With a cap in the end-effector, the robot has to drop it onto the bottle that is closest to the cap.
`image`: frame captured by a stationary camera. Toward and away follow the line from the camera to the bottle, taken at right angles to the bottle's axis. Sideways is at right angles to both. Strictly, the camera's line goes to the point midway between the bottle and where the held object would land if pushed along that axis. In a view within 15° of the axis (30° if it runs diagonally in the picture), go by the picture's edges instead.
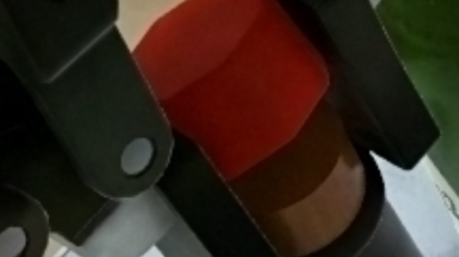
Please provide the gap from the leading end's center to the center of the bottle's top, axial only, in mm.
8.2 mm

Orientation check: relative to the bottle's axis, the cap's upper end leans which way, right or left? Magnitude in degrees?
left, 10 deg

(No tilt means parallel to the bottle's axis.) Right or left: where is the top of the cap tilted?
left

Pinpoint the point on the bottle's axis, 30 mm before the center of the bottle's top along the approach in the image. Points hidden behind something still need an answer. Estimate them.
(192, 12)

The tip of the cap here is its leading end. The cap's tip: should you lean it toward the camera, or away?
away

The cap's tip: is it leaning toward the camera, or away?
toward

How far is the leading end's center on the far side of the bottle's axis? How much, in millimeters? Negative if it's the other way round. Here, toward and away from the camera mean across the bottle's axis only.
-0.4

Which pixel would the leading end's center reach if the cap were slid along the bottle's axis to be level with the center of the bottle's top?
(271, 151)

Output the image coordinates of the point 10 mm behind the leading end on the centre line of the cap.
(206, 62)

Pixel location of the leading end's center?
(252, 115)

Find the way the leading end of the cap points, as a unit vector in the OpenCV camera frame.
[0.53, 0.67, 0.52]
